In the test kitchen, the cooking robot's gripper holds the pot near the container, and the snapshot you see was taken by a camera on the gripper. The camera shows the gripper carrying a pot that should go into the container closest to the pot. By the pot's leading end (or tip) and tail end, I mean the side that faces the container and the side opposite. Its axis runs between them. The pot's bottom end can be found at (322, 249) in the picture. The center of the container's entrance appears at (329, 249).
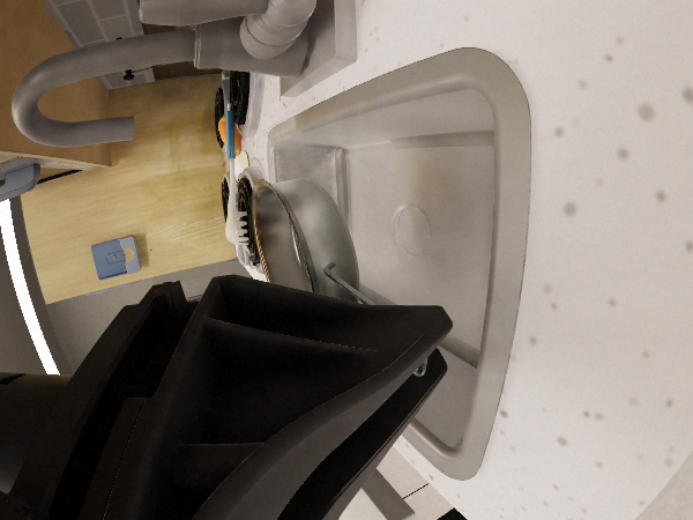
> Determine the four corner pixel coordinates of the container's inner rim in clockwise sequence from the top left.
(269, 141), (492, 71), (456, 468), (286, 301)
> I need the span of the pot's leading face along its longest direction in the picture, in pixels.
143 px
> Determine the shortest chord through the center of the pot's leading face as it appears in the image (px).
56 px
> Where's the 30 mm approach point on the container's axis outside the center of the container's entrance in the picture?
(284, 258)
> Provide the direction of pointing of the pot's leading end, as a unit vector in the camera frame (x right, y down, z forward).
[0.83, -0.31, 0.46]
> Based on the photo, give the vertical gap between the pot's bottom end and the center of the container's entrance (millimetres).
7.3 mm
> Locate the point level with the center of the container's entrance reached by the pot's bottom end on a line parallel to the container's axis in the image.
(333, 247)
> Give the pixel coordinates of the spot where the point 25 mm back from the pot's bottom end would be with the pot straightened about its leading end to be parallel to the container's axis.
(283, 257)
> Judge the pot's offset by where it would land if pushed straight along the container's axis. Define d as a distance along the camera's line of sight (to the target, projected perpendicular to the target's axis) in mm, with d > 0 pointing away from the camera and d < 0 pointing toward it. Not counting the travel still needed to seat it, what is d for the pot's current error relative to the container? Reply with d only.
-7.2
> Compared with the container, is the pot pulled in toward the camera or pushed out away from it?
Pulled in
